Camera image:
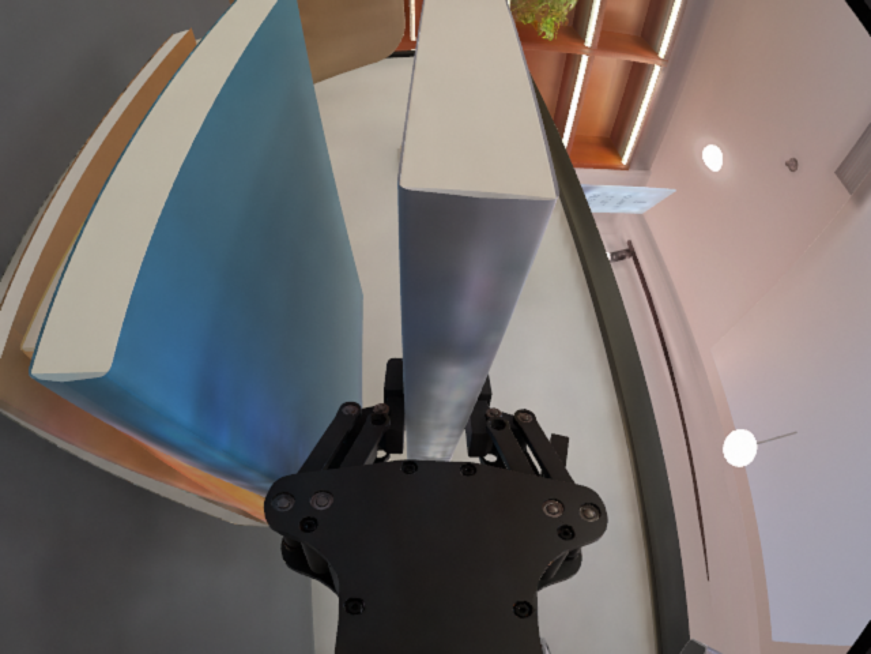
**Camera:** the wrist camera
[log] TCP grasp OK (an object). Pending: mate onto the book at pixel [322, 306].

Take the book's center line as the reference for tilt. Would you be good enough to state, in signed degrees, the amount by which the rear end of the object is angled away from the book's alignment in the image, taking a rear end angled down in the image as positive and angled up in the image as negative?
+6.4°
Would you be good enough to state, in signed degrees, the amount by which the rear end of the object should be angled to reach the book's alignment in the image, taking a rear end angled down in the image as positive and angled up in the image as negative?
-6.4°
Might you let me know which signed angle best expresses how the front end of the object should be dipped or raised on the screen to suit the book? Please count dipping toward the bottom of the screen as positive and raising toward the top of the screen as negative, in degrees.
+6.4°
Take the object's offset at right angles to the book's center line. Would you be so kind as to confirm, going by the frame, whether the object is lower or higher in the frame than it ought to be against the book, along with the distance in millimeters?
Higher, 26.5 mm
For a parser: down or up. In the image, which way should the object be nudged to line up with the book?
down
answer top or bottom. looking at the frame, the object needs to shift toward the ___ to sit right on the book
bottom
